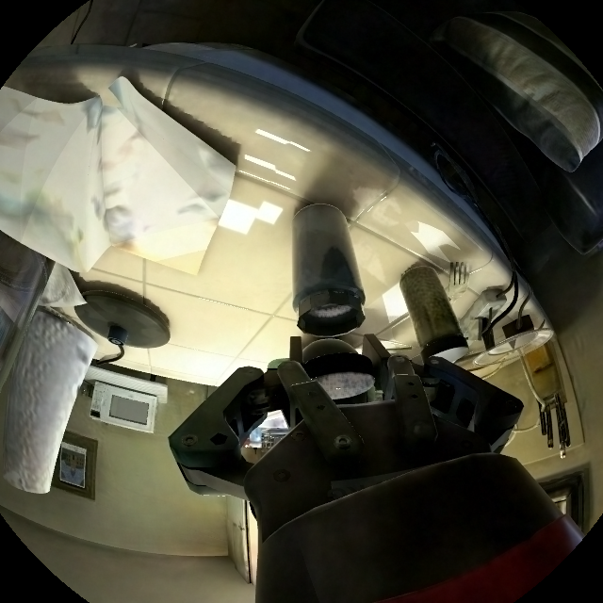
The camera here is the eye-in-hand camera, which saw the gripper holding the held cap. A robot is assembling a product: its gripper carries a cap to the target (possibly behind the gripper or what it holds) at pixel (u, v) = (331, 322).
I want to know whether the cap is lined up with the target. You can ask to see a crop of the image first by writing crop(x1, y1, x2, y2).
crop(240, 260, 380, 400)
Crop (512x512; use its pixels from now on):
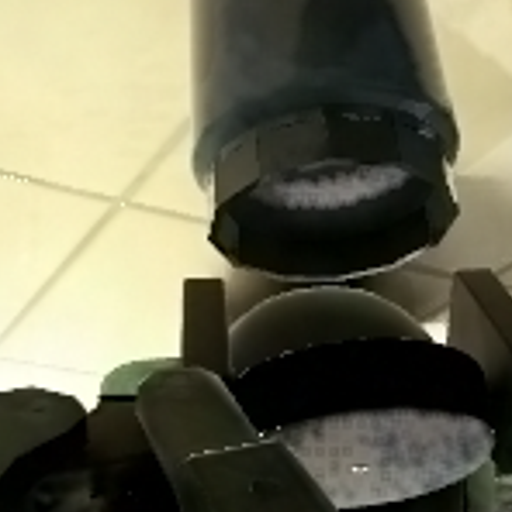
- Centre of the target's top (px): (334, 227)
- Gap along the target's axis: 19.7 mm
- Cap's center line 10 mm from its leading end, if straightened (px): (358, 456)

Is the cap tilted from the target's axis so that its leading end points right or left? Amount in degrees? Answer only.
0°

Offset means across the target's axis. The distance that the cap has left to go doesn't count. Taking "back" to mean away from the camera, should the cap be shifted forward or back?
forward

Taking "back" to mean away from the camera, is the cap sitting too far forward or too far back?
too far back

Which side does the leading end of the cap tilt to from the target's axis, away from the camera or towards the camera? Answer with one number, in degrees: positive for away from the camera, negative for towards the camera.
6

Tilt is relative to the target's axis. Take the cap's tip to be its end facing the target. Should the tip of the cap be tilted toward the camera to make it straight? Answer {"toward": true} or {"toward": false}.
{"toward": true}
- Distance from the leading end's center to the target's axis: 24.3 mm
